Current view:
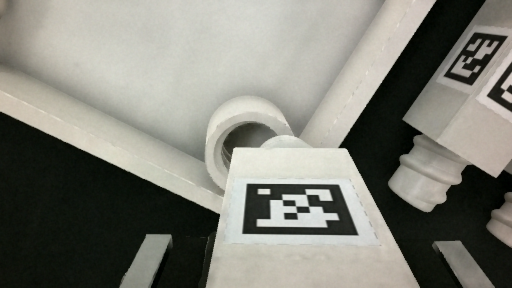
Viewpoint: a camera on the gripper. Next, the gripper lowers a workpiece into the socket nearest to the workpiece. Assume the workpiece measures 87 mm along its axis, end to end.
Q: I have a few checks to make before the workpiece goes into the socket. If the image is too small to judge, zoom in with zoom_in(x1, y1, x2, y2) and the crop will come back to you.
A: zoom_in(110, 18, 380, 288)
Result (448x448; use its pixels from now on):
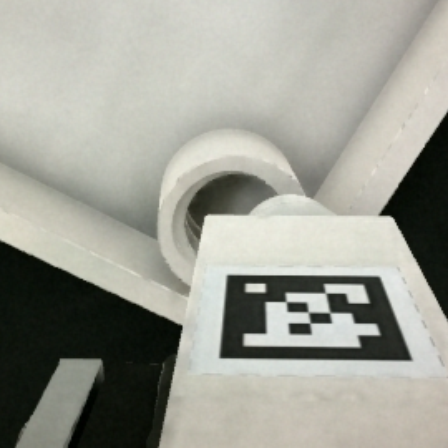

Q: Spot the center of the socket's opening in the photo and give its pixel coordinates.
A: (231, 225)

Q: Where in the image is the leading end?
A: (289, 239)

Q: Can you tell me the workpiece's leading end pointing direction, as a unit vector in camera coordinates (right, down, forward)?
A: [0.02, -0.34, 0.94]

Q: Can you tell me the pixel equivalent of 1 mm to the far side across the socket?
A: 4.5

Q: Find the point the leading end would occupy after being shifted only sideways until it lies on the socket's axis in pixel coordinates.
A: (233, 234)

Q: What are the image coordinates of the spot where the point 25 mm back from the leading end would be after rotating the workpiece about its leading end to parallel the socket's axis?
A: (310, 294)

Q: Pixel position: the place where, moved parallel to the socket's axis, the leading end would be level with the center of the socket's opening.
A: (285, 230)

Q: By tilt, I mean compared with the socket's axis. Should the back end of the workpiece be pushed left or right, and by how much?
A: Right, 6°

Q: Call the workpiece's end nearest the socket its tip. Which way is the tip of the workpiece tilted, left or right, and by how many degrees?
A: Right, 6 degrees

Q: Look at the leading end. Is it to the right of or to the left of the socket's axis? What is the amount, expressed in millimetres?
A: 10.6 mm right

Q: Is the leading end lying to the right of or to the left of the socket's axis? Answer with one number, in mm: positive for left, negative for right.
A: -10.6

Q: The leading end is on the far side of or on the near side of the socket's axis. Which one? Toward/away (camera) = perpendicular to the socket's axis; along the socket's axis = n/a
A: far side

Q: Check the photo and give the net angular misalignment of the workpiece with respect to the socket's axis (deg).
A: 6
